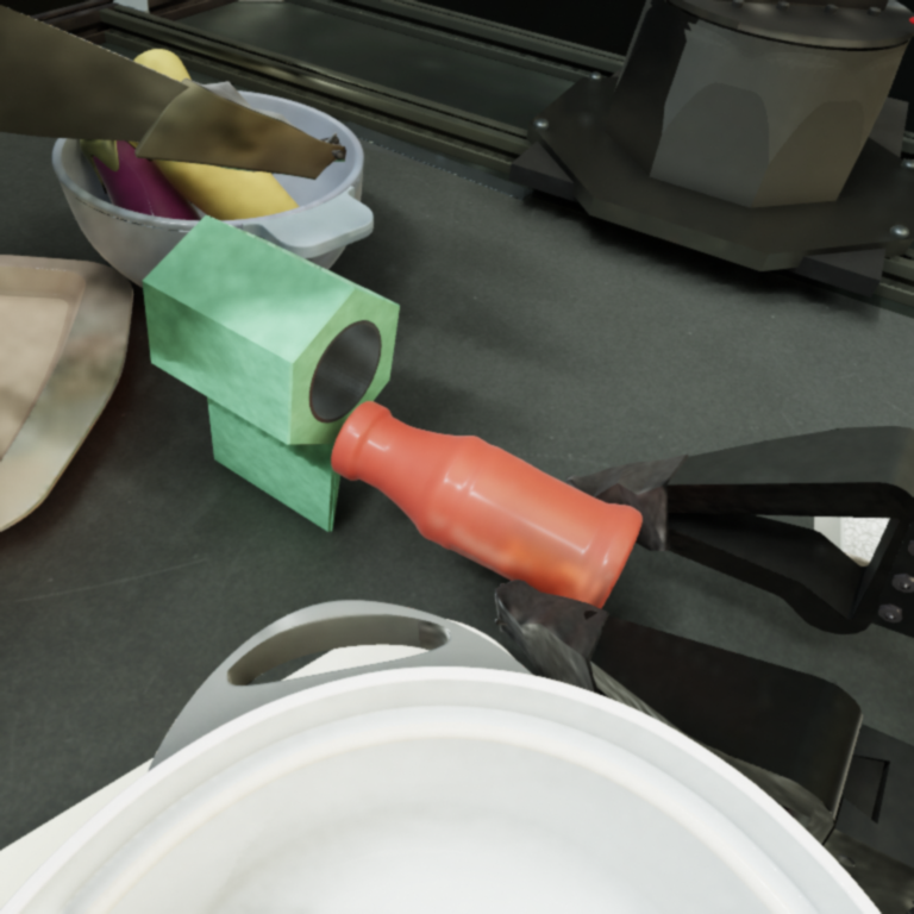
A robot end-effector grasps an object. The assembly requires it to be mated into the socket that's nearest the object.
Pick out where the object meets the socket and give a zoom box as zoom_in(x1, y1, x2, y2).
zoom_in(200, 120, 770, 690)
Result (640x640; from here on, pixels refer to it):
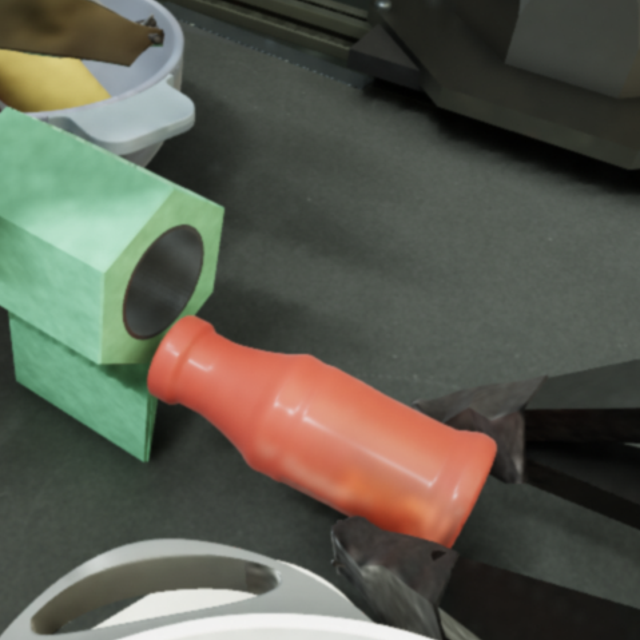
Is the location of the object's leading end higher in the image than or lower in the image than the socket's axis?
lower
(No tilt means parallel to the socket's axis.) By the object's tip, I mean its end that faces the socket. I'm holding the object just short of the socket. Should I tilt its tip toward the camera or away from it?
Away from the camera.
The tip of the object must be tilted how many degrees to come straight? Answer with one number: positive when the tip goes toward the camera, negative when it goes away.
-8°
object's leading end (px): [169, 353]
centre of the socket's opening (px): [165, 283]
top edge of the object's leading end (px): [190, 313]
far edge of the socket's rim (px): [188, 298]
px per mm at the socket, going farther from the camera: 2.1
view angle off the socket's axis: 60°
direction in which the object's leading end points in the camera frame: [-0.88, -0.45, 0.19]
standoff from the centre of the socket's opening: 8.8 mm
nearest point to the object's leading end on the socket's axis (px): [194, 299]
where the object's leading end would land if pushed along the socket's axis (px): [141, 337]
